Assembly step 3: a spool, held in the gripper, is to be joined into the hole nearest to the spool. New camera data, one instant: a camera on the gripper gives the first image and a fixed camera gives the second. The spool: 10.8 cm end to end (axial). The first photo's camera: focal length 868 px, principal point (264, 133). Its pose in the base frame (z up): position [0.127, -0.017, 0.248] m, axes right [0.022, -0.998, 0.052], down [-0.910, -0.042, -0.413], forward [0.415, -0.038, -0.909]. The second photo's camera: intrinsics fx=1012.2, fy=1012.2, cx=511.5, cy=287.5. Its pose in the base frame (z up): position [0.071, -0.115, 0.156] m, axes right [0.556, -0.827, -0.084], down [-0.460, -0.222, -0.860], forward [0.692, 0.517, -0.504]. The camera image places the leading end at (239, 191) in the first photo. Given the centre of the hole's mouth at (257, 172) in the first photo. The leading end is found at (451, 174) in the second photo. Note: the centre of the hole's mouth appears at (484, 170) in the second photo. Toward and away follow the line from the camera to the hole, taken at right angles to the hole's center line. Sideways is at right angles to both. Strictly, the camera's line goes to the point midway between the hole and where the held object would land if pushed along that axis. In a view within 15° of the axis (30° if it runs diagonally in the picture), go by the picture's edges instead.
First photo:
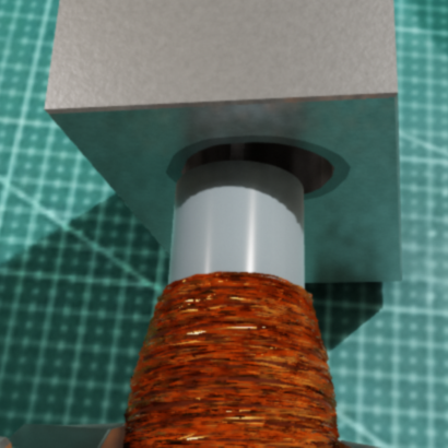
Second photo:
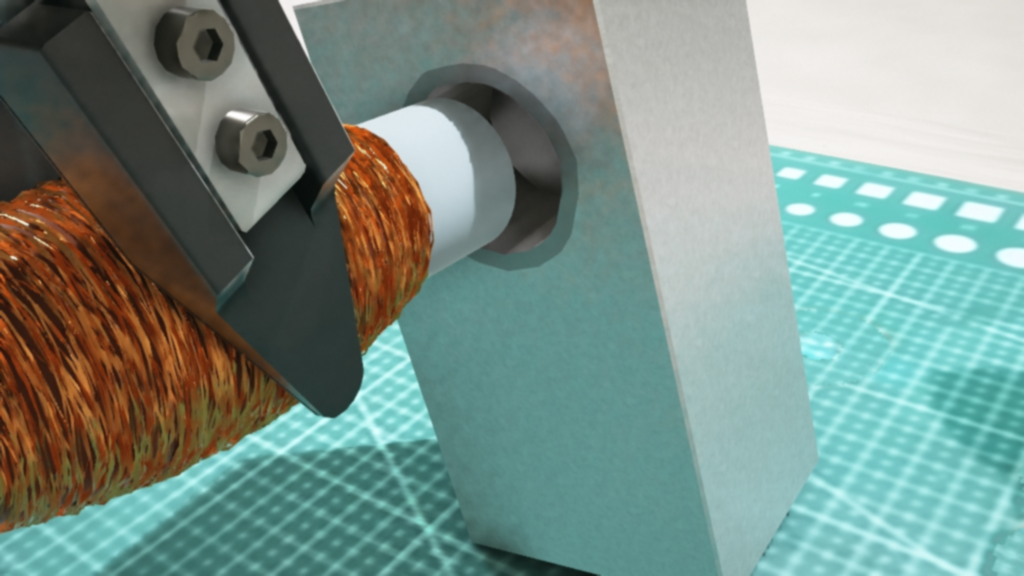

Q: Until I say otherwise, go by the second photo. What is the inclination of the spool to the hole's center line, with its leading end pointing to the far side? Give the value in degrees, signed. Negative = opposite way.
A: 3
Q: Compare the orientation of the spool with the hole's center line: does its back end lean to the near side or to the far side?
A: near side
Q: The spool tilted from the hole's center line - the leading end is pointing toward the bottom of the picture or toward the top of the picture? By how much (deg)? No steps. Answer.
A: 5° down
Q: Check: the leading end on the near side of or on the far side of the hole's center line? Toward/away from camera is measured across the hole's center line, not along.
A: far side
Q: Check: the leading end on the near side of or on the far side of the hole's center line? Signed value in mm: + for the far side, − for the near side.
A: 2.6
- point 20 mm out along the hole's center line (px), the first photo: (255, 272)
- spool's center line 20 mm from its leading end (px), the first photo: (235, 289)
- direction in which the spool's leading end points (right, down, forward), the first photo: [0.02, -0.86, 0.51]
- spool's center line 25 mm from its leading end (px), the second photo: (344, 224)
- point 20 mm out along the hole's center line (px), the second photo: (406, 221)
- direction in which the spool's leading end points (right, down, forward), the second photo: [0.57, -0.36, 0.74]
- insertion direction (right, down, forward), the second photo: [0.56, -0.46, 0.69]
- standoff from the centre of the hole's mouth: 4.1 mm
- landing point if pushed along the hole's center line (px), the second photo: (466, 165)
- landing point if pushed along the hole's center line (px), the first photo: (240, 171)
